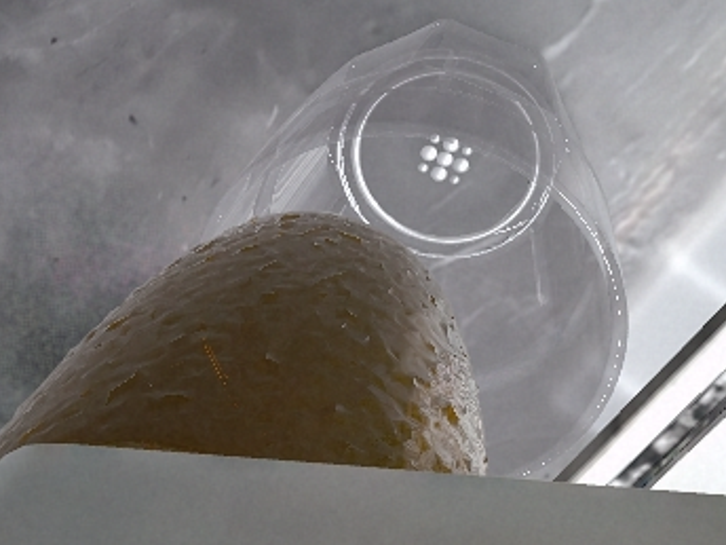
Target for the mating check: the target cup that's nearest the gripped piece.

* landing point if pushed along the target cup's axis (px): [331, 300]
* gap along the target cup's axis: 9.3 mm
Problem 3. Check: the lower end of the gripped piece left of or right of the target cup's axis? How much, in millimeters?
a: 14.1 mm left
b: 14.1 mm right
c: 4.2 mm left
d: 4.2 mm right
a
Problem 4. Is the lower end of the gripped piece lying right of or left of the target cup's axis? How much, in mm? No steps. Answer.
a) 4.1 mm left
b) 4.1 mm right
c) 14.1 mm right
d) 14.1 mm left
d
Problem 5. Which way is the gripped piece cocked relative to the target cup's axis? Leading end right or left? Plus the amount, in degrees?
right, 0.6°
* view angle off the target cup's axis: 32.6°
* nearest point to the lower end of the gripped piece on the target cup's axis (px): [393, 357]
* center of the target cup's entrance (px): [400, 330]
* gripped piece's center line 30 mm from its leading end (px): [282, 426]
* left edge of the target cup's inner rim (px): [203, 268]
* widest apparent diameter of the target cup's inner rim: 416 px
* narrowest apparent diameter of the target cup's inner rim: 350 px
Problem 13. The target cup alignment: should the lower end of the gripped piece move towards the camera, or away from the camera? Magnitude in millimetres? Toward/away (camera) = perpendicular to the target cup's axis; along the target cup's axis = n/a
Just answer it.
away, 1.7 mm
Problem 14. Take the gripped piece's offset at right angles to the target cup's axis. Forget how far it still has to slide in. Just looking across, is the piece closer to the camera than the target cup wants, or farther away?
closer
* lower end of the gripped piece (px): [321, 326]
